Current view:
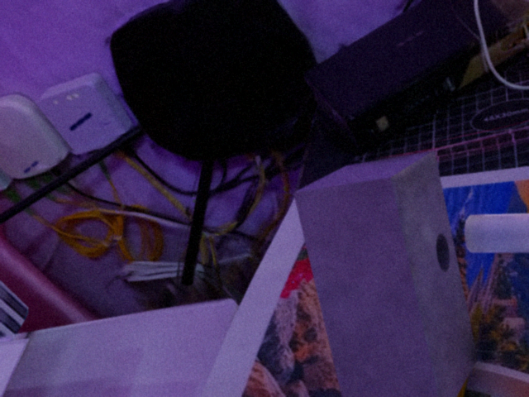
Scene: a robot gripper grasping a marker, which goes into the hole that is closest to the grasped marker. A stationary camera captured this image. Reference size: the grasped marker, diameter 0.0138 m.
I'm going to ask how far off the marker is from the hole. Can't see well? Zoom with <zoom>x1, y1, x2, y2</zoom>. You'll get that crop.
<zoom>389, 160, 529, 300</zoom>
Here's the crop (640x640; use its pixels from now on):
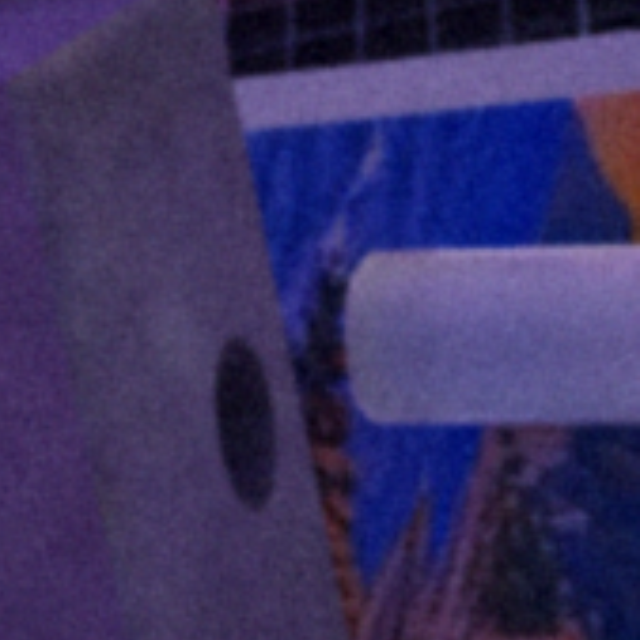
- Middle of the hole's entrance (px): x=246, y=423
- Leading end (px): x=358, y=337
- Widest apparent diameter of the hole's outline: 179 px
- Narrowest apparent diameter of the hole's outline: 58 px
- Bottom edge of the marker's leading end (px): x=361, y=423
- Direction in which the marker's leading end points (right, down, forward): [-0.89, 0.04, 0.46]
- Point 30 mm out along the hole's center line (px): x=616, y=389
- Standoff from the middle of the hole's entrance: 12 mm
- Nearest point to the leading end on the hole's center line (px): x=391, y=410
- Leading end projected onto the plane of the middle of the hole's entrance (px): x=211, y=352
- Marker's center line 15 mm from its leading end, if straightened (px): x=549, y=317

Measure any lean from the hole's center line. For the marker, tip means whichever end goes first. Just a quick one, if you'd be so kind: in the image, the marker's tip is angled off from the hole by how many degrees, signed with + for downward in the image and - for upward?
-4.9°

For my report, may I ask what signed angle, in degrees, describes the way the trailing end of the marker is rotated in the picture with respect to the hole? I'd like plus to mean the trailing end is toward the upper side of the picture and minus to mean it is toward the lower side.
-4.9°

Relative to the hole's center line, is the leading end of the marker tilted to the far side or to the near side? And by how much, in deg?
Near side, 5.0°

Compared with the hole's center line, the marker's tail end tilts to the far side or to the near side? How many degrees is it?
Far side, 5.0°

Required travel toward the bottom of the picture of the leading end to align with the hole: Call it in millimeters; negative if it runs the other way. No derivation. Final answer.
6

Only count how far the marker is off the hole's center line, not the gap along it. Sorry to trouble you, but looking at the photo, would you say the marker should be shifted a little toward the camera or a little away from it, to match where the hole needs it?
away

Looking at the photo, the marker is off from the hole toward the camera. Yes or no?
Yes
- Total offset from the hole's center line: 9 mm
